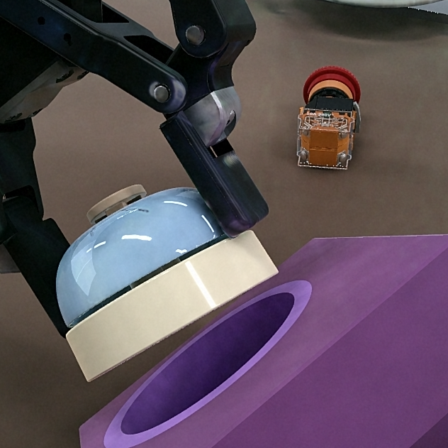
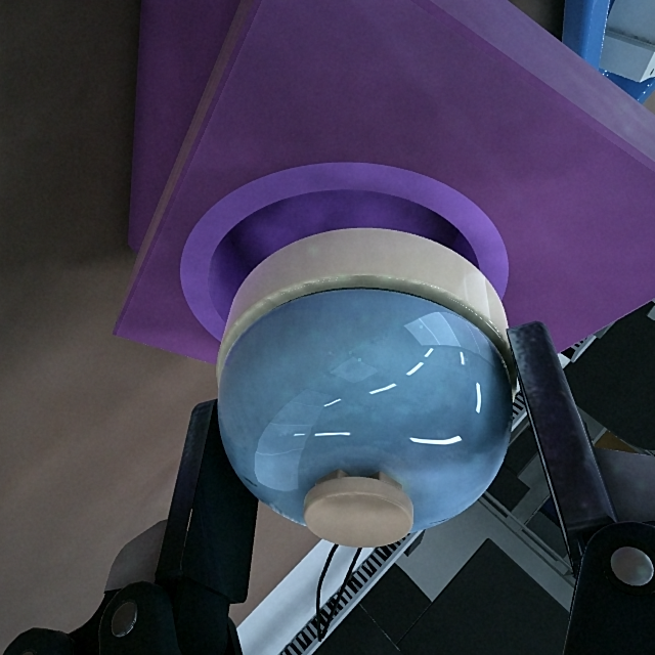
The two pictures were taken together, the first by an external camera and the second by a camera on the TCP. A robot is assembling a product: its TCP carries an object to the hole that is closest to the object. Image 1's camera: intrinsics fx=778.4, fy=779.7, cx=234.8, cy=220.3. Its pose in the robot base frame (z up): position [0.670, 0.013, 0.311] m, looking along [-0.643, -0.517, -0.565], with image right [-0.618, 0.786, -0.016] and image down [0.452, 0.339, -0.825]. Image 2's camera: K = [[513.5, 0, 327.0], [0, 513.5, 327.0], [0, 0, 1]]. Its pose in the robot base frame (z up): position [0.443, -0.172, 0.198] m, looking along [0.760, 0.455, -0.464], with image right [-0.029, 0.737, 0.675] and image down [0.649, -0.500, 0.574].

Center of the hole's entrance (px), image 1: (207, 359)
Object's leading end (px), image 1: (185, 326)
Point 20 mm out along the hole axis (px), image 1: (169, 309)
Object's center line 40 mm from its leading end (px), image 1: (122, 214)
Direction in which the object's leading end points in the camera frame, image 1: [0.50, 0.86, -0.09]
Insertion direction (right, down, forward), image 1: [0.59, 0.80, 0.11]
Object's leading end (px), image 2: (364, 347)
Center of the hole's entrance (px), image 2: (342, 297)
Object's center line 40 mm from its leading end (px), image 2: (358, 496)
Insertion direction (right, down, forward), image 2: [0.01, -0.81, 0.59]
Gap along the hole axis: 13.7 mm
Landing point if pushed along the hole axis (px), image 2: (363, 303)
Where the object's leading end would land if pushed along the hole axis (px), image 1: (211, 361)

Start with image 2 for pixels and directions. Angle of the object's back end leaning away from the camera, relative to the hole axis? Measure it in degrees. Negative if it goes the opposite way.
-12.7

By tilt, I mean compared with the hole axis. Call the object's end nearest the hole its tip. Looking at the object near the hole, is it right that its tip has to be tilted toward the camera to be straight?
Yes

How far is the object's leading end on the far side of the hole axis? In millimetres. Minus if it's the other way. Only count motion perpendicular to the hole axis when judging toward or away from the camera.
2.8

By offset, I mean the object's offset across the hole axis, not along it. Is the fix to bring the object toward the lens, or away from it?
Toward the lens, 2.8 mm.

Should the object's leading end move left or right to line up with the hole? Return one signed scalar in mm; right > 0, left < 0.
-5.1

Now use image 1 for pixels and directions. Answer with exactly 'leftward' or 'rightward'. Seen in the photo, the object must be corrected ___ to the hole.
leftward

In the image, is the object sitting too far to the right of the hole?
Yes

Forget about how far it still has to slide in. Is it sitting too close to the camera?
Yes

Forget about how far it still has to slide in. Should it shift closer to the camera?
No

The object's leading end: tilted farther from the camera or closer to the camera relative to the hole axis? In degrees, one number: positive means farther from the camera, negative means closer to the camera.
-10.2

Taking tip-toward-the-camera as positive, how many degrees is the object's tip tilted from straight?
10.2 degrees
